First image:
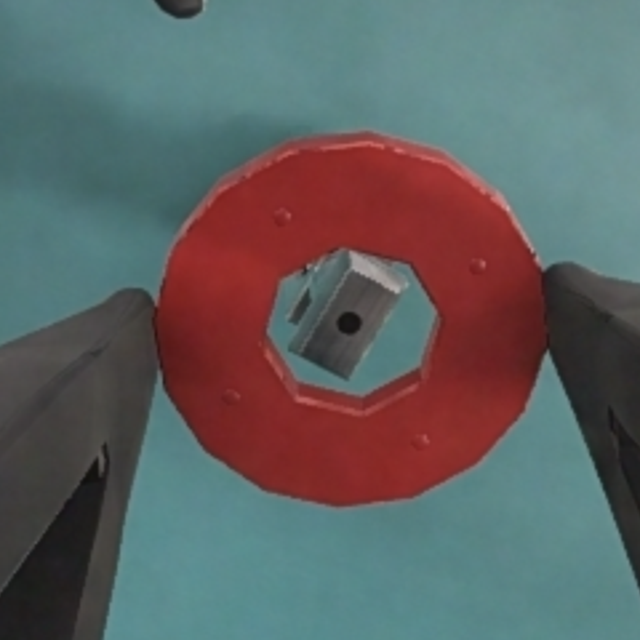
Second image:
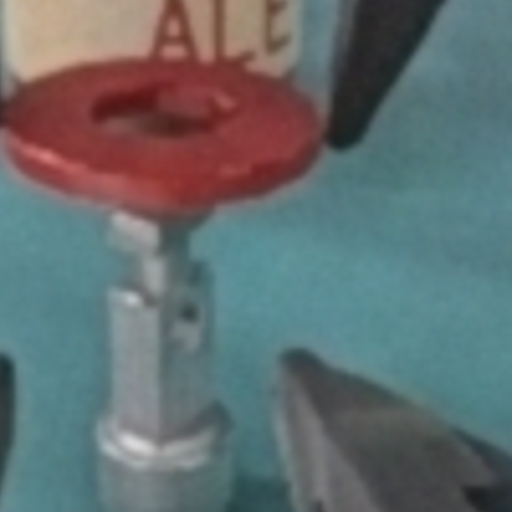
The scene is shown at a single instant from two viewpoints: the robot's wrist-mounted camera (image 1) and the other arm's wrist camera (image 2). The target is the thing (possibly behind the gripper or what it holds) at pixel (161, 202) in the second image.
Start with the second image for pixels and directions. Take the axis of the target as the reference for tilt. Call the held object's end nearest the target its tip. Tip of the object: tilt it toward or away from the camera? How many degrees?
Away, 2°

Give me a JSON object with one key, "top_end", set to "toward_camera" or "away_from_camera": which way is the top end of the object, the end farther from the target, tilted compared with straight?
{"top_end": "away_from_camera"}

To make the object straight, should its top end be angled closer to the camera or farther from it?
It should be angled closer to the camera.

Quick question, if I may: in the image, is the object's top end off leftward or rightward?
It is off 2° rightward.

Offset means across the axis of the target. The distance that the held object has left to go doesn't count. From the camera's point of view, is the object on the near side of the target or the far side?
The near side.
